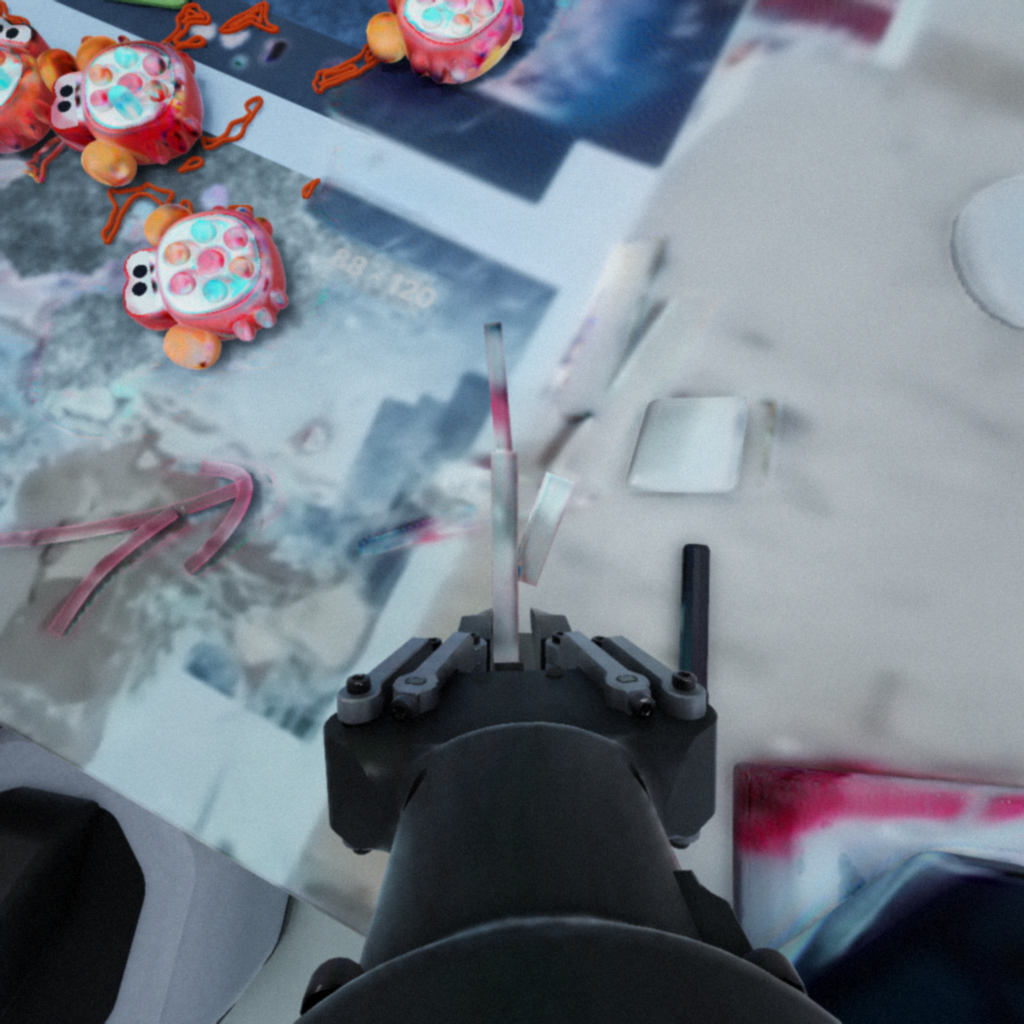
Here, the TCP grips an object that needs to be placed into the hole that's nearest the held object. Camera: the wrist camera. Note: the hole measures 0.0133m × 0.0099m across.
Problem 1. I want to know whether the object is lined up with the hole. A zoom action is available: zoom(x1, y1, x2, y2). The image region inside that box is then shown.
zoom(460, 570, 580, 690)
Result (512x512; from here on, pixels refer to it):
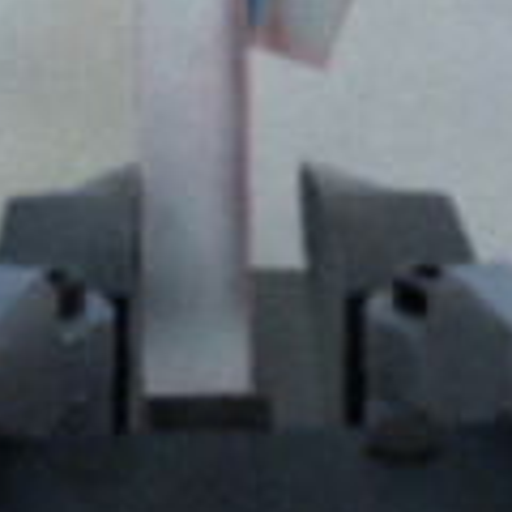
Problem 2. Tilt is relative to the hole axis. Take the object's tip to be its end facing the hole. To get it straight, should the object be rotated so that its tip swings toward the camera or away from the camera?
Away from the camera
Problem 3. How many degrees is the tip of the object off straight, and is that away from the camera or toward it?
4°, toward the camera
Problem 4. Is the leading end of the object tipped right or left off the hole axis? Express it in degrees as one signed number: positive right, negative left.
4
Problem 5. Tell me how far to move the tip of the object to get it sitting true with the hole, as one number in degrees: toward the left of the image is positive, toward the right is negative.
4°
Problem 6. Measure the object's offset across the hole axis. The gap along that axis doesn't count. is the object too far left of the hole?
yes
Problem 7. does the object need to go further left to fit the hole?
no
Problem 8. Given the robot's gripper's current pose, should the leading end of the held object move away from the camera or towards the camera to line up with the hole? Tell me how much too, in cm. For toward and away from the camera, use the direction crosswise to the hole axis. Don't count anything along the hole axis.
0.05 cm away
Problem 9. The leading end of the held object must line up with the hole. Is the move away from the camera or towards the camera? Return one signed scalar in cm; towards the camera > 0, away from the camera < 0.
-0.05
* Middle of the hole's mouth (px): (210, 421)
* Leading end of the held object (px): (195, 377)
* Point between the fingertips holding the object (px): (221, 184)
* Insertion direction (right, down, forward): [-0.05, 0.97, 0.24]
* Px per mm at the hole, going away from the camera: 5.3
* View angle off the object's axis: 63°
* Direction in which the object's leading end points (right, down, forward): [0.02, 0.98, 0.18]
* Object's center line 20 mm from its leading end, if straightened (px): (203, 203)
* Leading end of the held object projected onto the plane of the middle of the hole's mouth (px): (192, 423)
